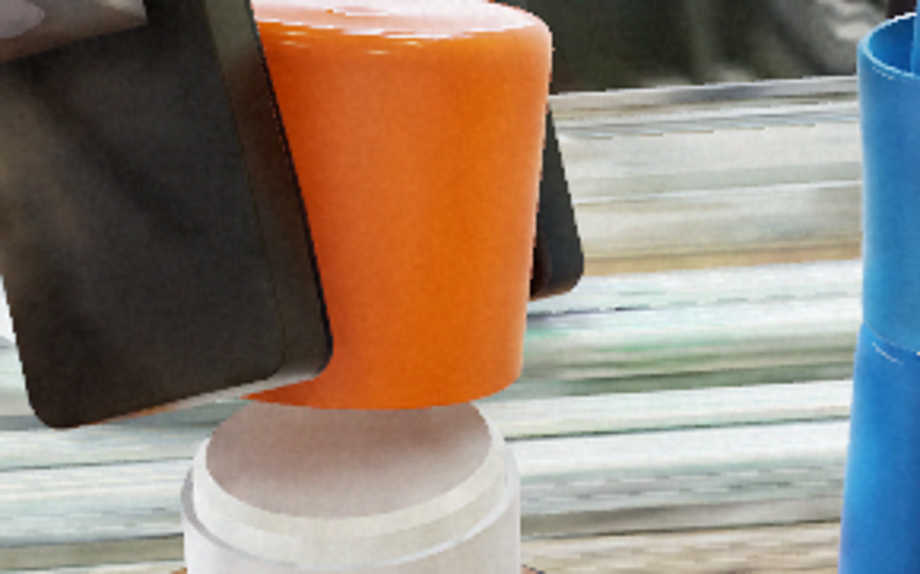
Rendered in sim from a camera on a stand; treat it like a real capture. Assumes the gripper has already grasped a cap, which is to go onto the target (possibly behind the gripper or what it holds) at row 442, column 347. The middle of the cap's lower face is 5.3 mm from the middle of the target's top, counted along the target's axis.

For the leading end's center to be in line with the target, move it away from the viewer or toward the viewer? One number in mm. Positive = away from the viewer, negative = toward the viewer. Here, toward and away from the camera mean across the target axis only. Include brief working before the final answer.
Leading end at (330, 361), target at (347, 442)
Gap along the axis ≈ 5.3 mm
Pushed straight on, it lands at (334, 425)
Its miss has a component of 17.0 px away from the viewer
Scale that way ≈ 6.52 px/mm
Offset = 17.0 / 6.52 = 2.6 mm
Final answer: -2.6

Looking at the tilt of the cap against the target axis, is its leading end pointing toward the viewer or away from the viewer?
Toward

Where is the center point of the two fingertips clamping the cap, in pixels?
(325, 362)

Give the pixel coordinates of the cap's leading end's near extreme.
(339, 411)

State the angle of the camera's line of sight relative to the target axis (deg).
62

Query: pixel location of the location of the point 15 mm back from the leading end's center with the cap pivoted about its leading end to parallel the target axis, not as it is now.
(318, 168)
